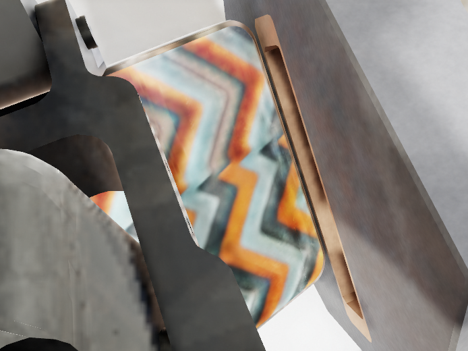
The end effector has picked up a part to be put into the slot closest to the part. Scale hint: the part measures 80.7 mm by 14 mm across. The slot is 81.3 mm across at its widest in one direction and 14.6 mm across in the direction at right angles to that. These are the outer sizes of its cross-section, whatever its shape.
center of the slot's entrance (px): (315, 188)
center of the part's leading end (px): (278, 152)
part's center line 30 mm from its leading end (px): (201, 198)
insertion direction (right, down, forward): [0.92, -0.37, 0.12]
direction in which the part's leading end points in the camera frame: [0.73, -0.46, 0.51]
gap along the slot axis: 3.5 mm
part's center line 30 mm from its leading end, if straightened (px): (184, 189)
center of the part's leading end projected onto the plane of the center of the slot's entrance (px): (289, 147)
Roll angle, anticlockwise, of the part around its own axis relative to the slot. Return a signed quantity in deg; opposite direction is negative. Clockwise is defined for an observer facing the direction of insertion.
-2
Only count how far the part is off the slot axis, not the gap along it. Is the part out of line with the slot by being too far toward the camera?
No
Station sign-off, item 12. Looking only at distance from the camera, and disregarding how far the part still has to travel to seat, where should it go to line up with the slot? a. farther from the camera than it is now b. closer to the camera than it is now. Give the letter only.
b
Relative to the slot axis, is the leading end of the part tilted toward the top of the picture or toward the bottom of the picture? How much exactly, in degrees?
up, 9 degrees
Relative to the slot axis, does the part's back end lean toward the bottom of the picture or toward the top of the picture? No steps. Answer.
down
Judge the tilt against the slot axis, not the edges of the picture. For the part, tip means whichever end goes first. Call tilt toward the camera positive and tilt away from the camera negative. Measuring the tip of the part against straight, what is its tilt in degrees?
-24°
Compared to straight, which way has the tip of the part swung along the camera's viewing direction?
Away from the camera
